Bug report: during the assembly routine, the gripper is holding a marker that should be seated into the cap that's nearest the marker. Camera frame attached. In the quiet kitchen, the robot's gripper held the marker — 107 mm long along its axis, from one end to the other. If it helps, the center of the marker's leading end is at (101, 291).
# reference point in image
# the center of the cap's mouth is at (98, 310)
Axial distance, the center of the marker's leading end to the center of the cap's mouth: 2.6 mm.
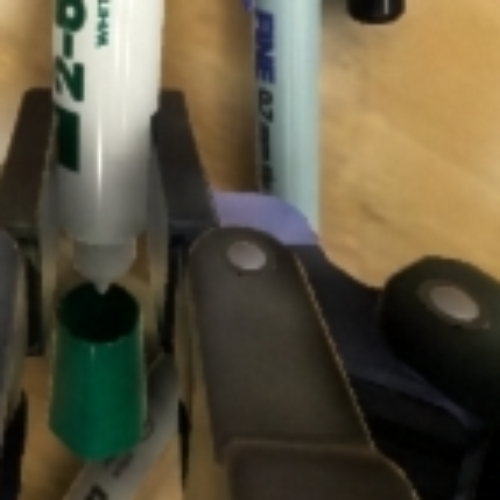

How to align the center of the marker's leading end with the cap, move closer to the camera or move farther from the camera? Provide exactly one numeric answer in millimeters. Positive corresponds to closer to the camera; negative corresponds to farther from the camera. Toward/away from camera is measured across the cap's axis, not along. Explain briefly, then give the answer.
Leading end at (101, 291), cap at (98, 310)
Gap along the axis ≈ 2.6 mm
Pushed straight in, it lands at (101, 303)
Its miss has a component of 7.4 px farther from the camera
Scale that way ≈ 4.2 px/mm
Offset = 7.4 / 4.2 = 1.8 mm
So: 1.8
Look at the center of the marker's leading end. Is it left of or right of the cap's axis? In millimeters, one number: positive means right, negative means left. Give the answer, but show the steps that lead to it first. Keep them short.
Leading end at (101, 291), cap at (98, 310)
Gap along the axis ≈ 2.6 mm
Pushed straight in, it lands at (101, 303)
Its miss has a component of 2.5 px right
Scale that way ≈ 5.49 px/mm
Offset = 2.5 / 5.49 = 0.5 mm
So: 0.5
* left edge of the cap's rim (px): (59, 309)
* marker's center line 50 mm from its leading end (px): (111, 29)
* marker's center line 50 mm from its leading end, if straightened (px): (109, 28)
